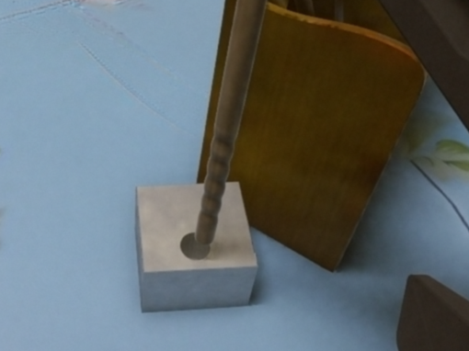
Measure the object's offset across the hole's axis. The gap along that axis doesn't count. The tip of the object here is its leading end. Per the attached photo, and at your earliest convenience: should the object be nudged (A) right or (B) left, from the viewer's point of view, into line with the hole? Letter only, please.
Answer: B
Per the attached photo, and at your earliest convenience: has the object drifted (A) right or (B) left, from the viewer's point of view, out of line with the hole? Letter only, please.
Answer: A
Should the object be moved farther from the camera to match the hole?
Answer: Yes
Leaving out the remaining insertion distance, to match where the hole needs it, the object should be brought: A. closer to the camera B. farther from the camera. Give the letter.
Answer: B
